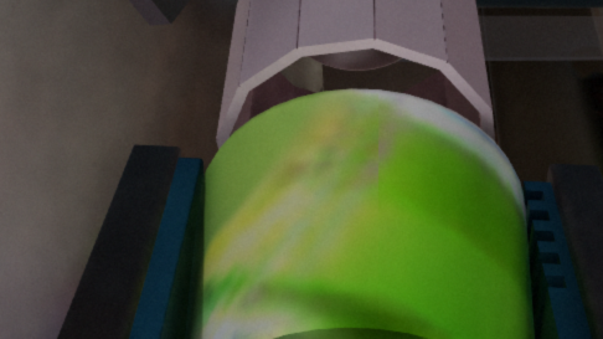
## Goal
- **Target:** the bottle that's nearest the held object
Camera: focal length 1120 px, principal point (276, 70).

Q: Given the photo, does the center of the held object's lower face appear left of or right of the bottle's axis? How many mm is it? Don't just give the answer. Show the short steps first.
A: Leading end at (359, 212), bottle at (357, 153)
Gap along the axis ≈ 2.3 mm
Pushed straight on, it lands at (360, 199)
Its miss has a component of 3.2 px right
Scale that way ≈ 8.01 px/mm
Offset = 3.2 / 8.01 = 0.4 mm
Answer: Right, 0.4 mm

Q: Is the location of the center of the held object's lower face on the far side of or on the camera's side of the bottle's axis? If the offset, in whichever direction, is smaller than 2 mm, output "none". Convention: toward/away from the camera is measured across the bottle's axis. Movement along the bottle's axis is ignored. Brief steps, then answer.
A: Leading end at (359, 212), bottle at (357, 153)
Gap along the axis ≈ 2.3 mm
Pushed straight on, it lands at (360, 199)
Its miss has a component of 45.6 px away from the camera
Scale that way ≈ 5.91 px/mm
Offset = 45.6 / 5.91 = 7.7 mm
Answer: Far side
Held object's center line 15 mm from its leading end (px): (358, 304)
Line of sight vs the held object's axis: 44°
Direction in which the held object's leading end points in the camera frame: [0.07, -0.60, 0.79]
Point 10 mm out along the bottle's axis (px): (356, 210)
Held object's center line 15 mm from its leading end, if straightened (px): (358, 303)
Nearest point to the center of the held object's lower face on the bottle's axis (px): (357, 166)
